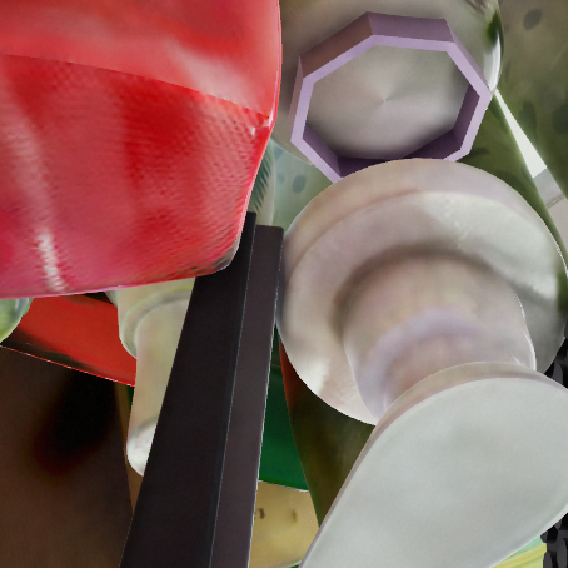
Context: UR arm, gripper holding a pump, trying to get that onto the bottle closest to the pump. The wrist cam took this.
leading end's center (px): (411, 278)
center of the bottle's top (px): (391, 118)
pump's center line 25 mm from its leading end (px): (454, 452)
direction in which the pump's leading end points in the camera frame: [-0.07, -0.47, 0.88]
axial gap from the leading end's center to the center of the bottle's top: 24 mm
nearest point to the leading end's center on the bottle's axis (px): (426, 255)
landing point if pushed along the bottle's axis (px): (378, 140)

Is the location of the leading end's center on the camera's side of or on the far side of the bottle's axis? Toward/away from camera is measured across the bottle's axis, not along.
far side

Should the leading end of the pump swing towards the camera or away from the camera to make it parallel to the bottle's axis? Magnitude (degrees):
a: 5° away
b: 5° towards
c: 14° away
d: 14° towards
d

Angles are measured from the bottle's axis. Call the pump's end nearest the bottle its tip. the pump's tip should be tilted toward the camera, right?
yes
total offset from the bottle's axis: 4 mm
